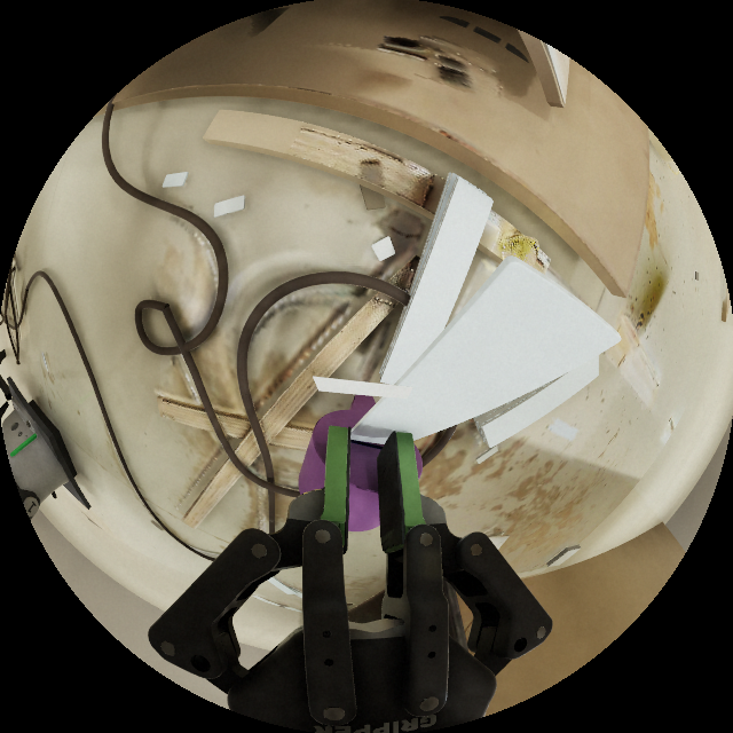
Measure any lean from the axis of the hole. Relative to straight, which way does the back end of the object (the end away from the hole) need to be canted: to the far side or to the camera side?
Far side
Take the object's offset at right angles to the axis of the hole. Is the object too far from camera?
Yes
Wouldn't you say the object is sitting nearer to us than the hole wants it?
No
